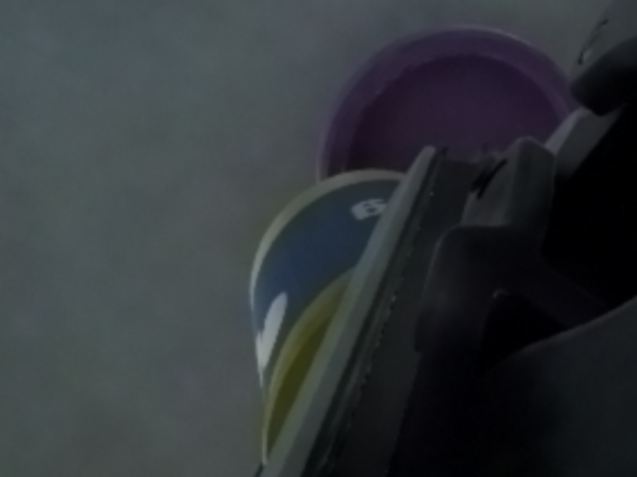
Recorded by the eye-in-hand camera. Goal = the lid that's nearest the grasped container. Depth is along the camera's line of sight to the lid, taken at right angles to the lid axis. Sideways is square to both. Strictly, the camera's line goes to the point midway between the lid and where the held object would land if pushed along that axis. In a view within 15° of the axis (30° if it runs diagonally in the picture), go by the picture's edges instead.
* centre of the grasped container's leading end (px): (364, 280)
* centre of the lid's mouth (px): (463, 174)
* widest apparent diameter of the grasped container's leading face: 234 px
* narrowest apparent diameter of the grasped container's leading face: 216 px
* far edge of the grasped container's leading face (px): (420, 371)
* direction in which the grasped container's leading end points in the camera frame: [-0.17, -0.13, 0.98]
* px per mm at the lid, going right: 5.7
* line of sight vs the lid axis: 23.9 deg
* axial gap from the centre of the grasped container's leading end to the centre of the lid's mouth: 16.4 mm
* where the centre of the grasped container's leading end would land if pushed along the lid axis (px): (347, 241)
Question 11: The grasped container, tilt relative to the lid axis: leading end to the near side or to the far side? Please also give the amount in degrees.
1.2 deg to the near side
